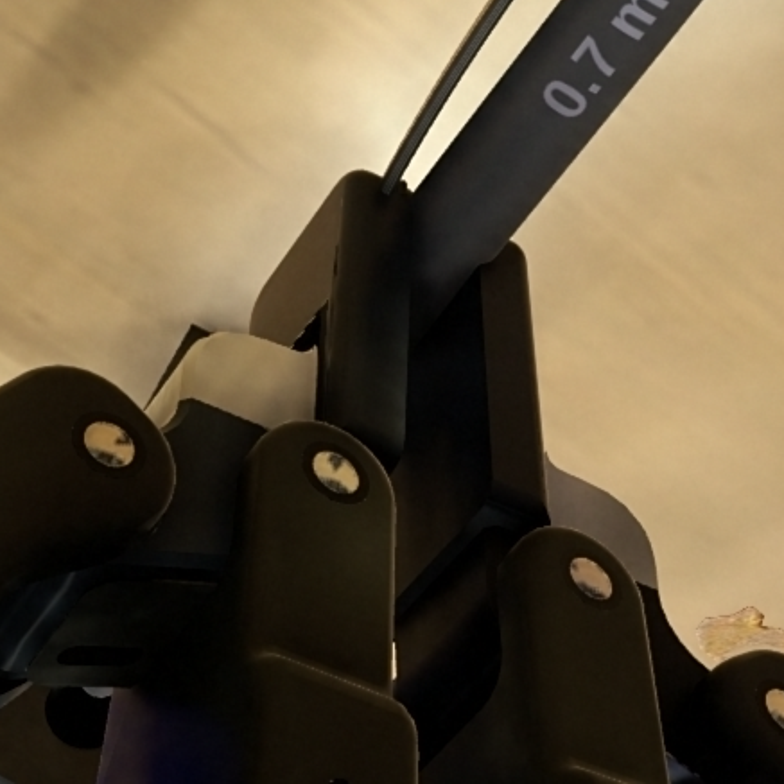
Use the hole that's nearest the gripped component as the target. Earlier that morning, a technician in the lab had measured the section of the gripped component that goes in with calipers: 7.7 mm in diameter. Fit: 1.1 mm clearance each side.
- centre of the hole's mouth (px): (86, 709)
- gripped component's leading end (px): (94, 684)
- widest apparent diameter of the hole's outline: 83 px
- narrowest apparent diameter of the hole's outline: 77 px
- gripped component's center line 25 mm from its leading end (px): (193, 554)
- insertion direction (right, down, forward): [-0.22, 0.64, 0.73]
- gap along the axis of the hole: 0.68 cm
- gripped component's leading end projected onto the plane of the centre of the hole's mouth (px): (87, 710)
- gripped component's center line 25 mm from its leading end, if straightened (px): (126, 580)
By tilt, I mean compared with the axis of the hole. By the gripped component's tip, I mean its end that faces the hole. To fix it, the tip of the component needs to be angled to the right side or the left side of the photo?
It needs to be angled to the right side.
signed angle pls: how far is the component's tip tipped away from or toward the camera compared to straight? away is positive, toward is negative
-15°
